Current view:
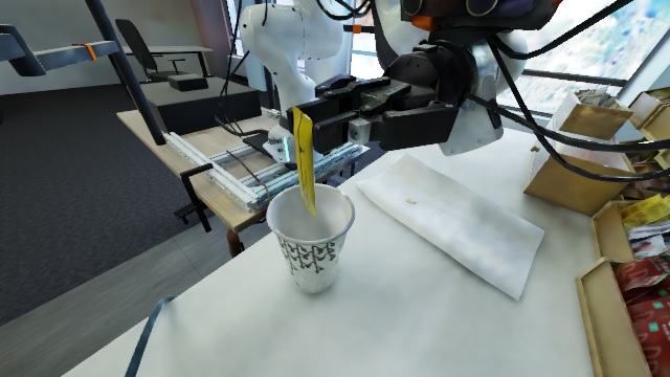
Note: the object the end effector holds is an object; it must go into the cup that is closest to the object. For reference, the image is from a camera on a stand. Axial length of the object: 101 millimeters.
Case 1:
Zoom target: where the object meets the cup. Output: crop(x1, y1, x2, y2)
crop(180, 70, 410, 300)
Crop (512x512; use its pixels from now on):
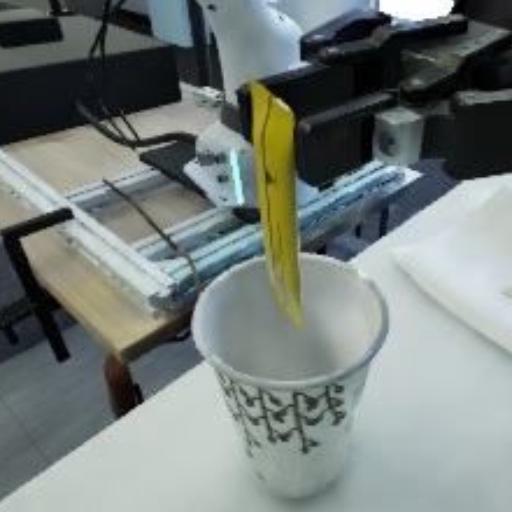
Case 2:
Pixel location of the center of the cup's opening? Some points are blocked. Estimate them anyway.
(292,309)
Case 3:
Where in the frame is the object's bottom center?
(286,312)
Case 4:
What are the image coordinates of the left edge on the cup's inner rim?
(200,313)
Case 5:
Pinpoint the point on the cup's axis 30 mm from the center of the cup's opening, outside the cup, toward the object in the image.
(291,256)
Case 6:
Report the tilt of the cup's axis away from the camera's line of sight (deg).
48 degrees
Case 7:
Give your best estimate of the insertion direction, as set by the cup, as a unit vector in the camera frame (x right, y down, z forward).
[-0.05, 0.80, 0.60]
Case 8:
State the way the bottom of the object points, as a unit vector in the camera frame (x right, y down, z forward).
[-0.02, 0.77, 0.64]
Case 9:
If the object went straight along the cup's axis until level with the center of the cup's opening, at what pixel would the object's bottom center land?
(286,314)
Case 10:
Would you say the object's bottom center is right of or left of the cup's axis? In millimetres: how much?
Left, 3.2 mm
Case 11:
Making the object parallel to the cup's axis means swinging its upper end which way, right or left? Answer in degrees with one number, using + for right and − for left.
+2
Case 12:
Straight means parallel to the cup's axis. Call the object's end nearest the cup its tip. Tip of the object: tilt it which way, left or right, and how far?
2° to the left
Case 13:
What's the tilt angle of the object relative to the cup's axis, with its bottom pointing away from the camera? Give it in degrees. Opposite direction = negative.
+3
